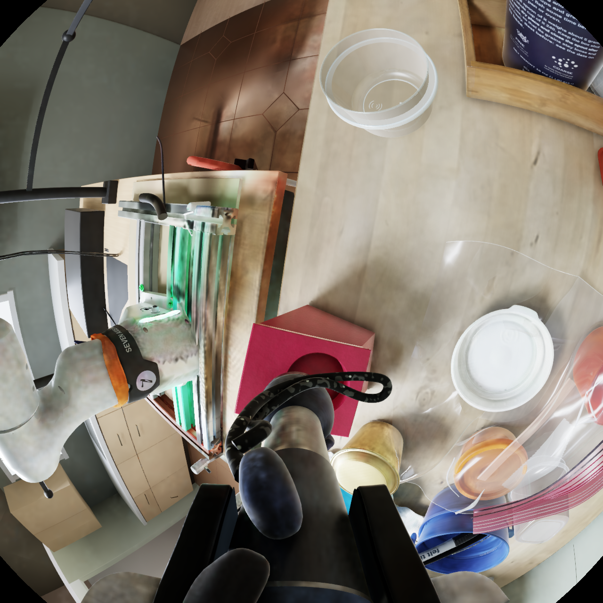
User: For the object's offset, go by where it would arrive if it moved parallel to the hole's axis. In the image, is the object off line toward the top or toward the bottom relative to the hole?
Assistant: Toward the bottom

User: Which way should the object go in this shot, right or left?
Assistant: It should go right.
